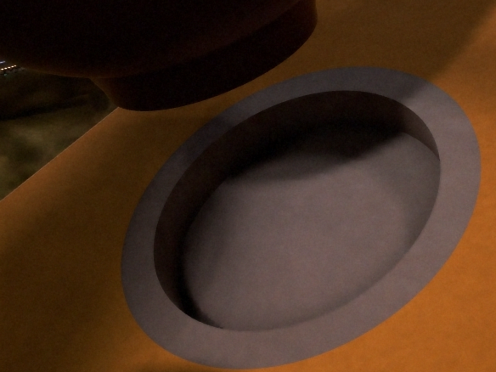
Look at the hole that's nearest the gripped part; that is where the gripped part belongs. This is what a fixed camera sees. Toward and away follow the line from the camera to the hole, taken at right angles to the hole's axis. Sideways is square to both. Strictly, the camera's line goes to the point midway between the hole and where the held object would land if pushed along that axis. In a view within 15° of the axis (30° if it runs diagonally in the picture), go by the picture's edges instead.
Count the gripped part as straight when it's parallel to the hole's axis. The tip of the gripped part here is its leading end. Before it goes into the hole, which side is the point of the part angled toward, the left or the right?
It's angled toward the left.
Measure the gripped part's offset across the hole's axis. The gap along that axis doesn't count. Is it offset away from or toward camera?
Away
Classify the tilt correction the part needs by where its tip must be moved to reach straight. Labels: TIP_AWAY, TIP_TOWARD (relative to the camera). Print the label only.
TIP_AWAY
